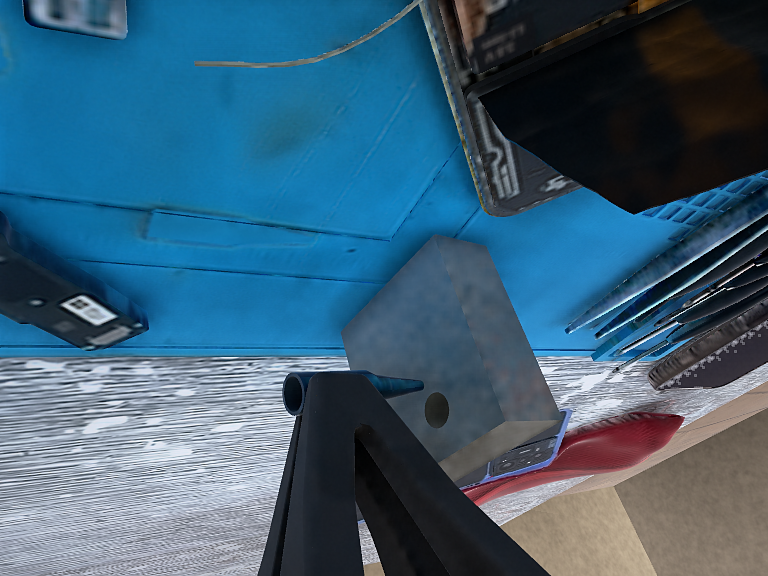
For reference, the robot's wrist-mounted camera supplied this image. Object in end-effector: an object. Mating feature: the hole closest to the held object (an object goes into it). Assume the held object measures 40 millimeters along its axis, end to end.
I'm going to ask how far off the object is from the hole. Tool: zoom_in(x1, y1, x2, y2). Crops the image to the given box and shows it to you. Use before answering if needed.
zoom_in(350, 320, 480, 450)
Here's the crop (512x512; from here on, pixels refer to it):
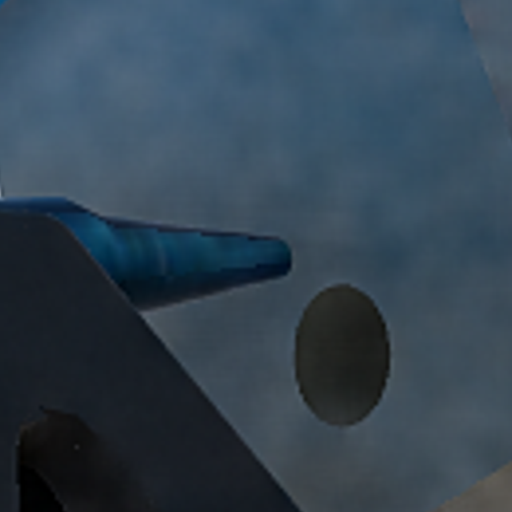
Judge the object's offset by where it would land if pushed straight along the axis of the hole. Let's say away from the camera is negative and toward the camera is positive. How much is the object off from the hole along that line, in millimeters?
-4.4 mm
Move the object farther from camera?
No
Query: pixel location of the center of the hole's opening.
(340, 355)
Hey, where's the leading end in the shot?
(282, 257)
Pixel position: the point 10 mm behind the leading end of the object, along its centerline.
(171, 264)
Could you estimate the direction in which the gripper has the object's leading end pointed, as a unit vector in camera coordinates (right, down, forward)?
[0.77, 0.06, 0.63]
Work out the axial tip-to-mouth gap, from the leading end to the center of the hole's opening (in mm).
1.3 mm
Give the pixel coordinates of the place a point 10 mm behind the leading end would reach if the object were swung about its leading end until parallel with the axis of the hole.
(167, 255)
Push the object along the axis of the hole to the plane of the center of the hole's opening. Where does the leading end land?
(297, 258)
